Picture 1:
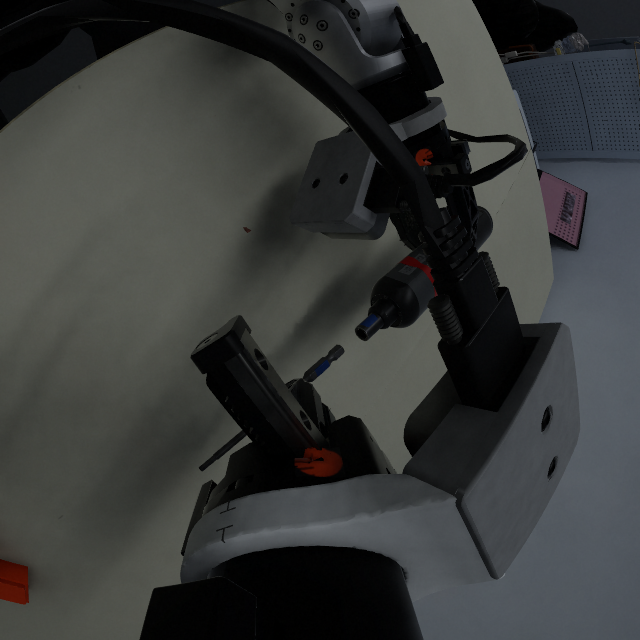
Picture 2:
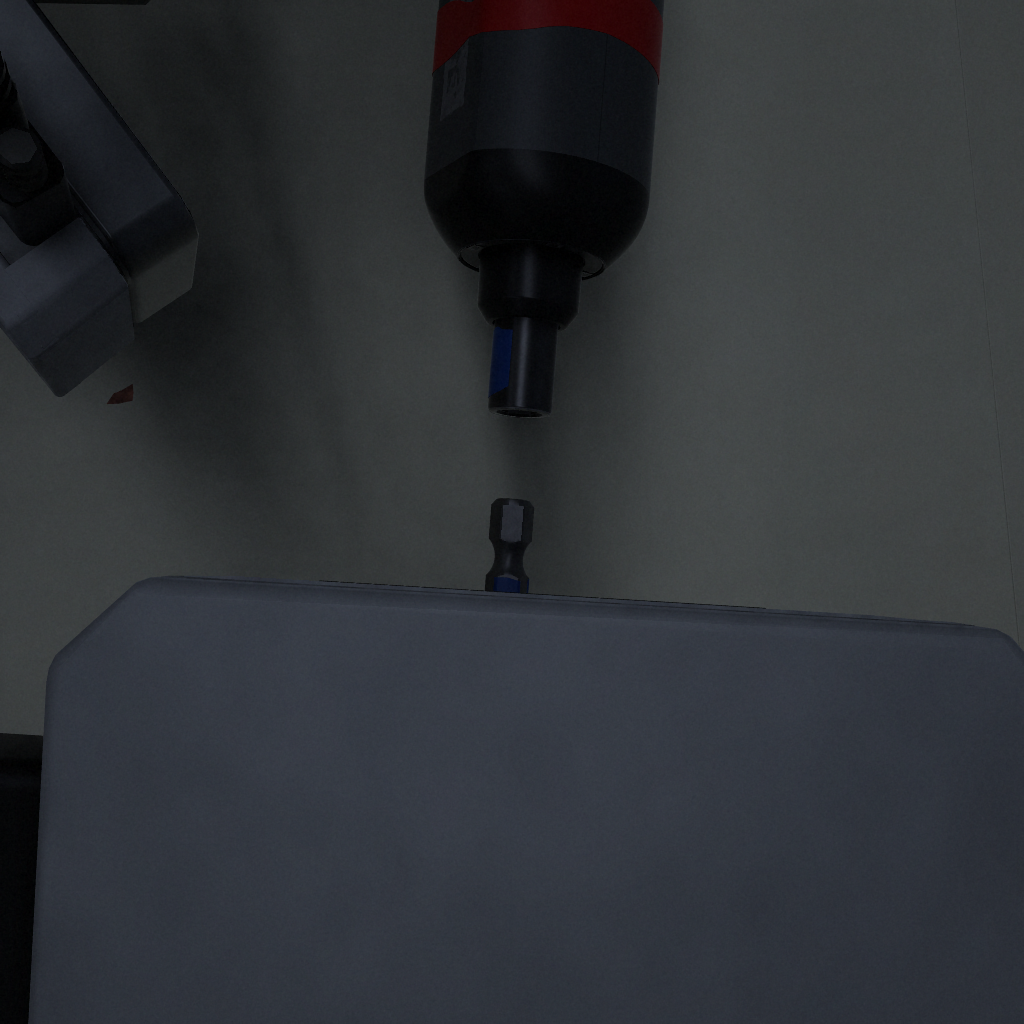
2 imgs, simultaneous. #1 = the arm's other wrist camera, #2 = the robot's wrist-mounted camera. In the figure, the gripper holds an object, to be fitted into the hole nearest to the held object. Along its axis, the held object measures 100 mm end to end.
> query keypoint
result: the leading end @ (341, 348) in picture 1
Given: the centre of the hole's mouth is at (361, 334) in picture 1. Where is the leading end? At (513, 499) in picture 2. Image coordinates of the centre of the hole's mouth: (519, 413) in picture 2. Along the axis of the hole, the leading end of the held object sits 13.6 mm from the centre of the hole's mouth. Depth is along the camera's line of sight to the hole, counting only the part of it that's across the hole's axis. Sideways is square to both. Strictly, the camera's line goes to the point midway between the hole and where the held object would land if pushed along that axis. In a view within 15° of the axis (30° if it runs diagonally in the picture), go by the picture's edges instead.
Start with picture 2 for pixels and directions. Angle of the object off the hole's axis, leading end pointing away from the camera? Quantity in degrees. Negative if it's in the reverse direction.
-1

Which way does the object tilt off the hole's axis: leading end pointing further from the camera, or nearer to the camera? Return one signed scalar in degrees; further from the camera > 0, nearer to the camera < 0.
-1

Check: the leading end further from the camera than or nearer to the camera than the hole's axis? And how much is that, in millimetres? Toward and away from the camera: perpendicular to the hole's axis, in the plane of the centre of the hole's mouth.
5 mm further

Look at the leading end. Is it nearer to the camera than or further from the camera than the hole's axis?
Further

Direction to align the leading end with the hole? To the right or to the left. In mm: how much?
0 mm
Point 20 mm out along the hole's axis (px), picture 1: (338, 355)
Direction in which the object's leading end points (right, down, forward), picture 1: [0.69, -0.56, 0.45]
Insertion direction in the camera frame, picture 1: [0.69, -0.56, 0.47]
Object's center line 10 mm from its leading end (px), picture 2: (508, 560)
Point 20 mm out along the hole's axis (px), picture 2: (509, 537)
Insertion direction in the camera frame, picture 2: [0.08, -1.00, 0.05]
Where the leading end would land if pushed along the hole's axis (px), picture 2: (519, 417)
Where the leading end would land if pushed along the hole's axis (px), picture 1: (356, 334)

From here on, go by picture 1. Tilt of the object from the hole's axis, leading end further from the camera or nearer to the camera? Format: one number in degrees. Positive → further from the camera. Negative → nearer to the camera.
-1
